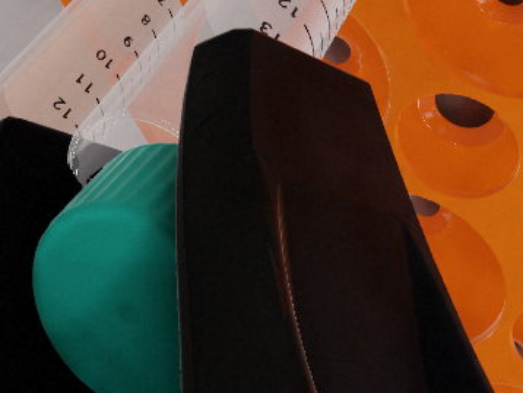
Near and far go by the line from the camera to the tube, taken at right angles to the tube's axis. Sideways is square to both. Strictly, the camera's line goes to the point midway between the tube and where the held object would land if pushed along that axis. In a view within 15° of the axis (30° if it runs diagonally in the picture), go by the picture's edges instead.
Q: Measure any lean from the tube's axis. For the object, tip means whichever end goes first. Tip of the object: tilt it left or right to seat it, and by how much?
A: Left by 8°
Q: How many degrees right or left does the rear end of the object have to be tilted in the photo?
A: 8° right.
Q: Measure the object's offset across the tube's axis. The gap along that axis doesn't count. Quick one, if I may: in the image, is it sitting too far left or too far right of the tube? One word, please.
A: right
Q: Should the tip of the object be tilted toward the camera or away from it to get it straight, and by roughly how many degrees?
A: Toward the camera, 5°
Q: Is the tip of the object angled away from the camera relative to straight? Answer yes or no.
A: yes
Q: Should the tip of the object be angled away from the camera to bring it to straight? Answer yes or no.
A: no
